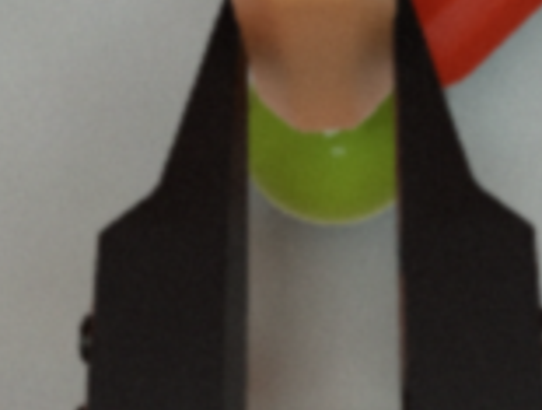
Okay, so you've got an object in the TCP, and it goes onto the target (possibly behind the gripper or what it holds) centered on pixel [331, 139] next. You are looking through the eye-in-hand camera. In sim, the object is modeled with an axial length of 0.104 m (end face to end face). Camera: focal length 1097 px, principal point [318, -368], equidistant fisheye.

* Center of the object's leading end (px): [332, 145]
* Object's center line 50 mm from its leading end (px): [316, 12]
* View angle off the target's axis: 6 degrees
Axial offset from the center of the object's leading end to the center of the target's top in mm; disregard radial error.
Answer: Can't tell exactly when looking along the axis: probably 0 to 17 mm. A look from the side would settle it.
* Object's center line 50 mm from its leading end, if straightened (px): [321, 190]
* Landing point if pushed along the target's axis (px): [333, 140]
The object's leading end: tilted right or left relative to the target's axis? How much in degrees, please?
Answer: Right, 1 degree
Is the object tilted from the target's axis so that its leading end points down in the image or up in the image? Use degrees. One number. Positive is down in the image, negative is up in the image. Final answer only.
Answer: +24
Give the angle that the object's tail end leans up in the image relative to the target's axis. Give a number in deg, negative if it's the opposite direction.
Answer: +24
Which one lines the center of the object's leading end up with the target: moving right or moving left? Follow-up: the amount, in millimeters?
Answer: Left, 0.4 mm
